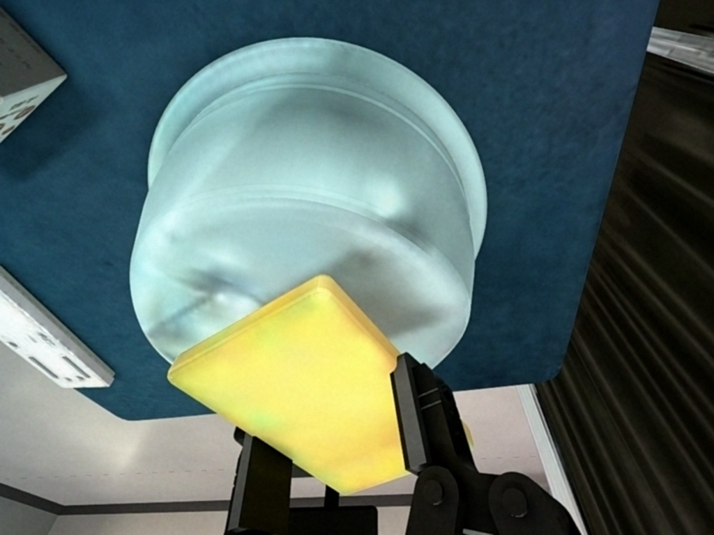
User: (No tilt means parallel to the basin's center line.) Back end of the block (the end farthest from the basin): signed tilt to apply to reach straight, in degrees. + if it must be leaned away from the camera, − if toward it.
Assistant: 9°

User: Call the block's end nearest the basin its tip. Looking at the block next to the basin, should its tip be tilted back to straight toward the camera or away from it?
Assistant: Its tip should be tilted back toward the camera.

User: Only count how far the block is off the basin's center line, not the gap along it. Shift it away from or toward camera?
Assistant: Away

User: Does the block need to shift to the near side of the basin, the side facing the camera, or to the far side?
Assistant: far

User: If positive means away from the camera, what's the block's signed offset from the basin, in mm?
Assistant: -30.5 mm

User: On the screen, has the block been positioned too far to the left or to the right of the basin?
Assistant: It has been positioned too far to the right.
